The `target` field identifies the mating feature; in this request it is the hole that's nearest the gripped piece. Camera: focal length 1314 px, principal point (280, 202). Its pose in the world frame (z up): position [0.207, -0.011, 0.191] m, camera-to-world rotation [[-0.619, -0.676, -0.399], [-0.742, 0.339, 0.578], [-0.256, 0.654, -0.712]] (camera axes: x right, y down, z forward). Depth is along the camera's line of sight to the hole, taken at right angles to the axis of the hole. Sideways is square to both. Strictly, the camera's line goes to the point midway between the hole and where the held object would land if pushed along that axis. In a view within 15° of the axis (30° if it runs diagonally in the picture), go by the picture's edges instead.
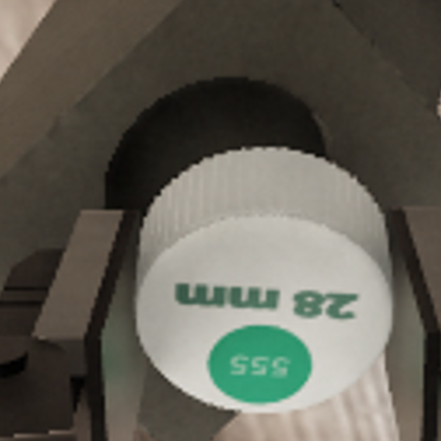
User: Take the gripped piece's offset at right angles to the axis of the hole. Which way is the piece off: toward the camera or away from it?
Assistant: Away from the camera, 2.9 mm.
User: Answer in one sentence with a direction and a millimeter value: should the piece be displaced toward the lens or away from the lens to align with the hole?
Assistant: It should be displaced 2.9 mm toward the lens.
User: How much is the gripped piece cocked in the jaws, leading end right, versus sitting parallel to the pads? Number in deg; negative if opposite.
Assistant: -0.3
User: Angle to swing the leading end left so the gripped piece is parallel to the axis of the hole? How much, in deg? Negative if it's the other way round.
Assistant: +17.6
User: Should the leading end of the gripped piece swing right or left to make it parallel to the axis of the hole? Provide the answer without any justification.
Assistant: Left
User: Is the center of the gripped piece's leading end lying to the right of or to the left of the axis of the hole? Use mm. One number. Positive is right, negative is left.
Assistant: +0.5
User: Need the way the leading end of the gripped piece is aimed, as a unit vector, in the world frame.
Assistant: [0.06, 0.31, -0.95]
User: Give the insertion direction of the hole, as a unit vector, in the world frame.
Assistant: [0.00, 0.59, -0.81]
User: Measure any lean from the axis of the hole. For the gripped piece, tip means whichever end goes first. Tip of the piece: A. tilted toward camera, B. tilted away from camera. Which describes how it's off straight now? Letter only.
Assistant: A
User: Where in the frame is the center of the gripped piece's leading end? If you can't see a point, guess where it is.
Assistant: (264, 252)
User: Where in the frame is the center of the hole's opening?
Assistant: (225, 196)
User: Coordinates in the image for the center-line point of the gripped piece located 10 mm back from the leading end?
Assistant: (264, 302)
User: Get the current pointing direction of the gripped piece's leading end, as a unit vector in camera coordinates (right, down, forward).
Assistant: [-0.02, -0.56, 0.83]
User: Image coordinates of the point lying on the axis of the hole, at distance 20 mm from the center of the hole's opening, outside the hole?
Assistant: (258, 250)
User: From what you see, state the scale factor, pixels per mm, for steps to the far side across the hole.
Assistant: 7.0
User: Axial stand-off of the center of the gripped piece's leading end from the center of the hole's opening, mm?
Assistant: 15.2 mm
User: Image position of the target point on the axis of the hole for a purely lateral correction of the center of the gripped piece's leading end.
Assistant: (249, 236)
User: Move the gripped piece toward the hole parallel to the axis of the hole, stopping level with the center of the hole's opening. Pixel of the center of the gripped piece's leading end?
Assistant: (238, 211)
